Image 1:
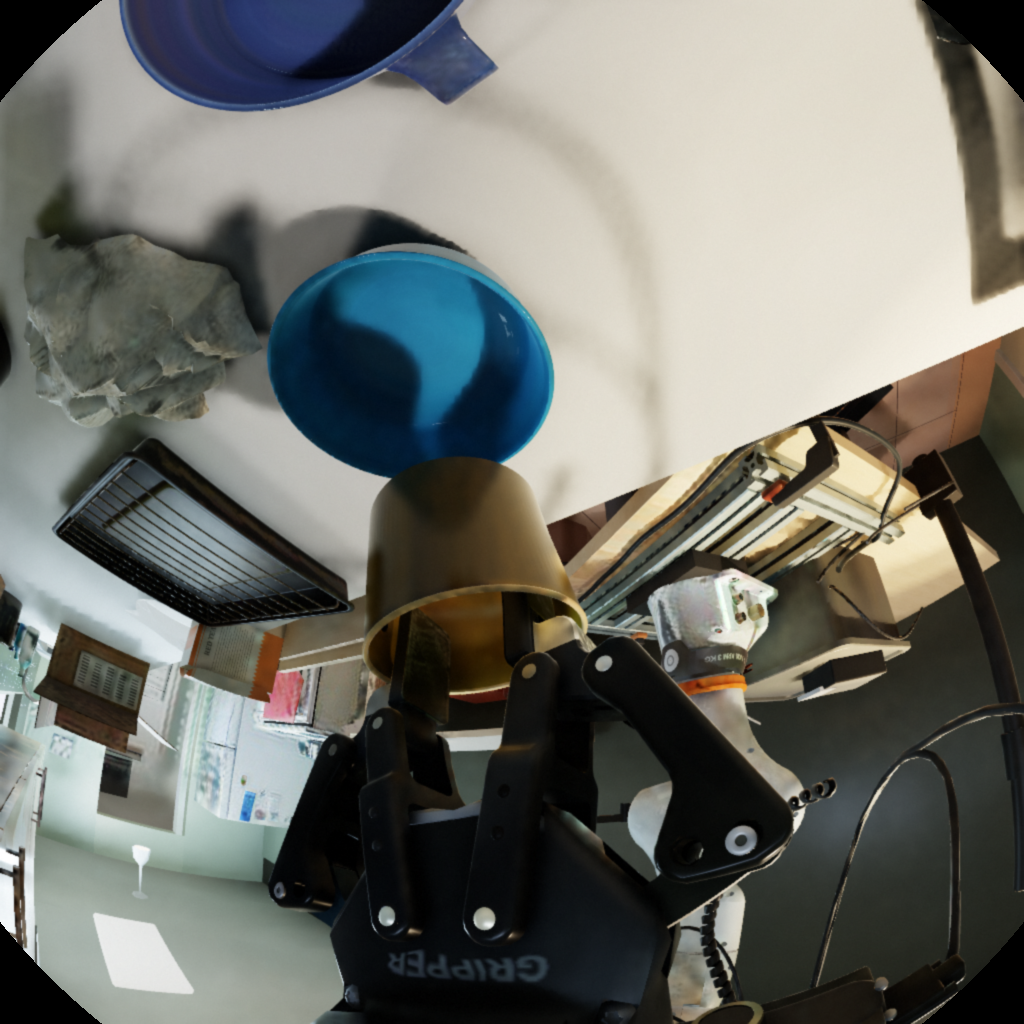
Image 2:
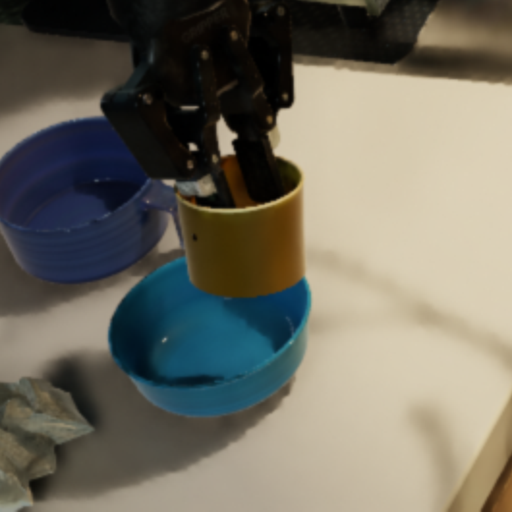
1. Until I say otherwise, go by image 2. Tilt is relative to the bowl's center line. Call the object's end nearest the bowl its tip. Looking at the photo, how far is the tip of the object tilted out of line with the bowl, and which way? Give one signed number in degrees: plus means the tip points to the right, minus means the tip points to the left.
-10°

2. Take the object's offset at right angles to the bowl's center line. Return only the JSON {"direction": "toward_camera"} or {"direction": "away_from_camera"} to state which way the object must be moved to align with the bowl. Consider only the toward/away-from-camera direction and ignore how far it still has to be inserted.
{"direction": "away_from_camera"}

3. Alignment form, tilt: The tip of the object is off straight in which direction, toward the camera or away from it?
The tip is off straight by 11° toward the camera.

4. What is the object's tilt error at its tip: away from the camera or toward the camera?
The tip is off by 11° toward the camera.

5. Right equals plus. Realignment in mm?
-28.1 mm
